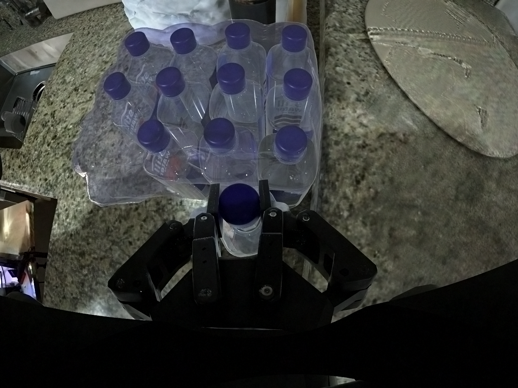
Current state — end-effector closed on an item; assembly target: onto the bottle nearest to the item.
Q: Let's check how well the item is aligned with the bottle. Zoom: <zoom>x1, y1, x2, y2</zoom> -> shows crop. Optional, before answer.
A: <zoom>190, 160, 290, 260</zoom>
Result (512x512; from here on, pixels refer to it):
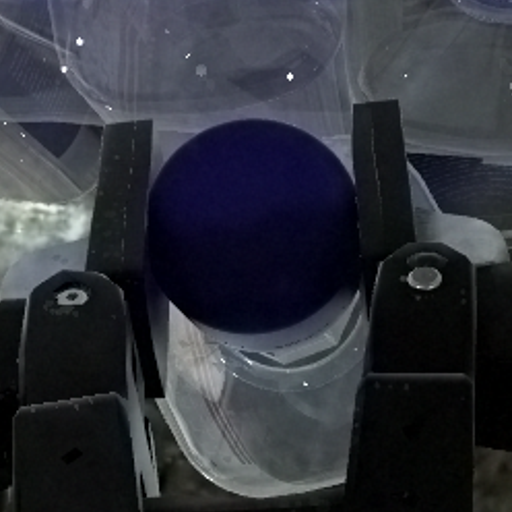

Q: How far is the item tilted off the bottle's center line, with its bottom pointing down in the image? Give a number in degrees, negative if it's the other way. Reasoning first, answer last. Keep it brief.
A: Bottom at (264, 252)
20 mm back along its center line: (248, 219)
If it were straight, that would be at (249, 229)
The difference has a component of 9.8 px up in the image
At about 7.66 px/mm, that's 9.8 / 7.66 = 1.3 mm
Its top leans asin(1.3 / 20) = 4° that way, so its bottom points down in the image
Answer: 4

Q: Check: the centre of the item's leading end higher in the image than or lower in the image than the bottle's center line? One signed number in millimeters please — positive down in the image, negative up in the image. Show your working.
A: Bottom at (264, 252), bottle at (278, 278)
Gap along the axis ≈ 12.9 mm
Pushed straight on, it lands at (273, 264)
Its miss has a component of 14.4 px up in the image
Scale that way ≈ 6.49 px/mm
Offset = 14.4 / 6.49 = 2.2 mm
Answer: -2.2

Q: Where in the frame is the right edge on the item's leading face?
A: (366, 251)

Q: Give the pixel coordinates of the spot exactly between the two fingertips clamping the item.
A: (257, 169)

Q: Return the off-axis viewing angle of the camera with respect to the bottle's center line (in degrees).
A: 9

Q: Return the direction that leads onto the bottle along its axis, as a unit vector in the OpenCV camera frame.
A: [0.03, 0.21, 0.98]
